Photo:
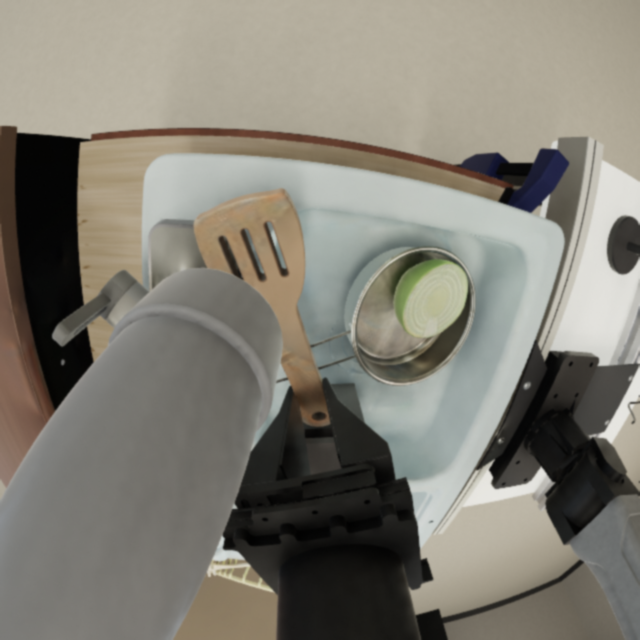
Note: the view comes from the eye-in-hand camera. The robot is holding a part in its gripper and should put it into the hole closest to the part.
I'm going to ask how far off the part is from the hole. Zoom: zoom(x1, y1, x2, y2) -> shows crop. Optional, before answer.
zoom(250, 280, 430, 460)
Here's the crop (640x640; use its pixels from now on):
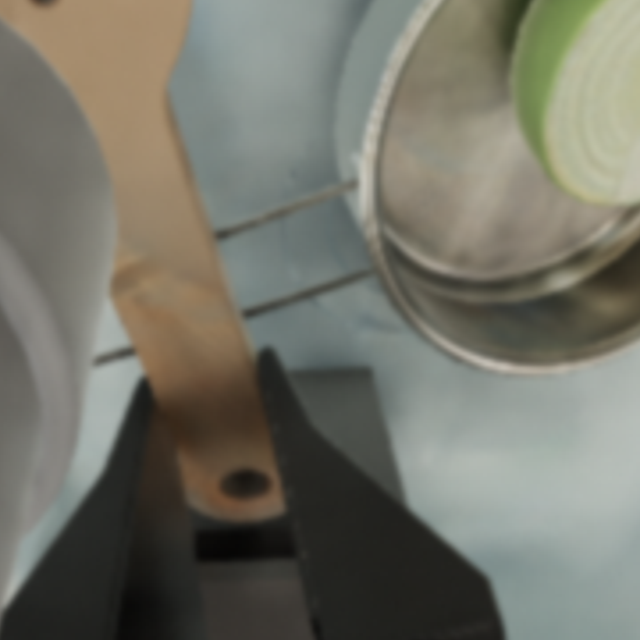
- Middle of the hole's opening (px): (265, 543)
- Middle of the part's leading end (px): (260, 505)
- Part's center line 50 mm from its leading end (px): (195, 345)
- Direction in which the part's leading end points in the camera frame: [0.22, 0.75, 0.62]
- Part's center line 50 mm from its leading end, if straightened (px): (262, 287)
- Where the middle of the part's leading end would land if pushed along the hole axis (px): (260, 527)
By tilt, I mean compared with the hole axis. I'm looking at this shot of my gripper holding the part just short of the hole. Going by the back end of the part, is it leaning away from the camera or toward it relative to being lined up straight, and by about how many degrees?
Toward the camera, 16.3°
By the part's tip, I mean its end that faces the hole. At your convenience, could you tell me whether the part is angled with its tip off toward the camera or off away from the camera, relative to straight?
Away
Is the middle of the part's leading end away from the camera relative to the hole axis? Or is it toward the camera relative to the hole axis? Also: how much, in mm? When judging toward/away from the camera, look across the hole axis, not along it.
Away, 5 mm
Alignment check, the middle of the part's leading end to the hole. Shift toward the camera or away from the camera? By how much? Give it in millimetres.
Toward, 5 mm
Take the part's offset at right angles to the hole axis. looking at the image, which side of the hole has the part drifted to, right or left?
left
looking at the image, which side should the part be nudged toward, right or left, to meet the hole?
right
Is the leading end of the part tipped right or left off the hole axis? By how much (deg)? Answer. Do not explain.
Right, 12.7°
